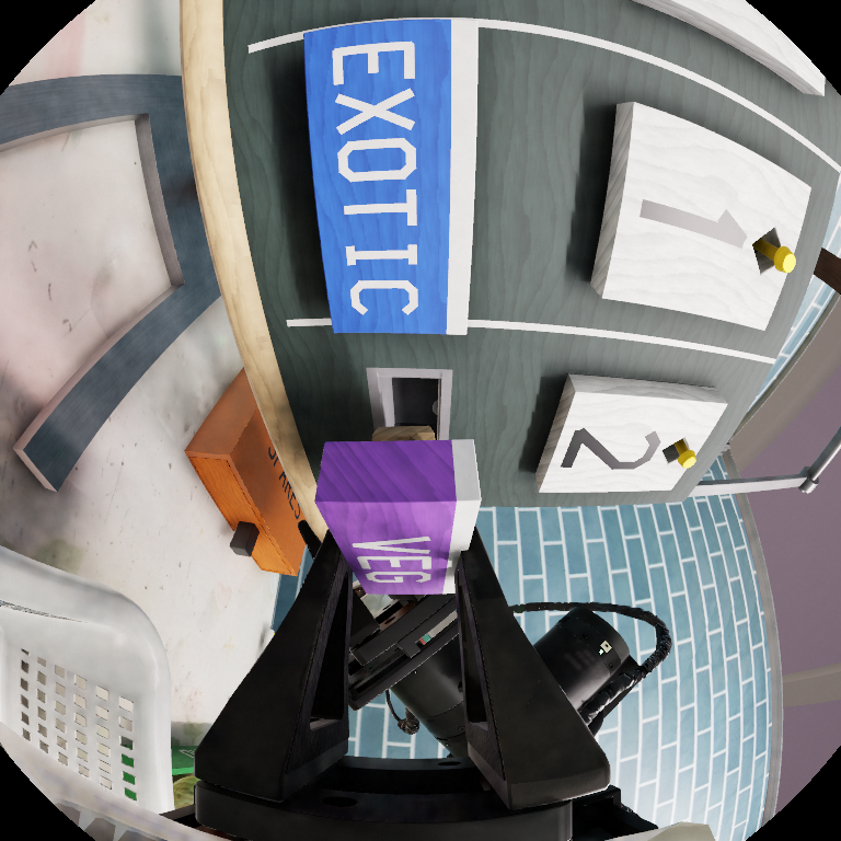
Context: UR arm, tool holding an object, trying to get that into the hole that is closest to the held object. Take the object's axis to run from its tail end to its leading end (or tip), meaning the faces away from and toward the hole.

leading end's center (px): (406, 461)
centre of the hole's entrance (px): (411, 424)
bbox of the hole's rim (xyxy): [378, 377, 440, 462]
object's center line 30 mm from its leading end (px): (405, 544)
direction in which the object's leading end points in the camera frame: [-0.01, -0.75, 0.66]
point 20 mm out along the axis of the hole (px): (406, 466)
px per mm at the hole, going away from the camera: 2.0
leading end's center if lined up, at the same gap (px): (407, 458)
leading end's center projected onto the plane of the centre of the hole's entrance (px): (410, 428)
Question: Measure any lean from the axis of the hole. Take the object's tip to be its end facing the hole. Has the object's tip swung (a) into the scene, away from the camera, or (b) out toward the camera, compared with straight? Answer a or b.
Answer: b
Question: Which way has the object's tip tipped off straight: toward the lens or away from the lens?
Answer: Toward the lens, by 4.8°.
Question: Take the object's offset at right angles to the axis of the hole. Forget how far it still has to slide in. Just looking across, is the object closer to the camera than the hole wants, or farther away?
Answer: farther away
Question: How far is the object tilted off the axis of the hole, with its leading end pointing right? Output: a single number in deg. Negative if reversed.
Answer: -4.8
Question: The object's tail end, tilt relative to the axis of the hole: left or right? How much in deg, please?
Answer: right, 4.8°
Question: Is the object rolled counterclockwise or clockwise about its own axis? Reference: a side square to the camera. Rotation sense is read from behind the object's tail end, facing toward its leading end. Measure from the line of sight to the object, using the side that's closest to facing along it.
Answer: counterclockwise
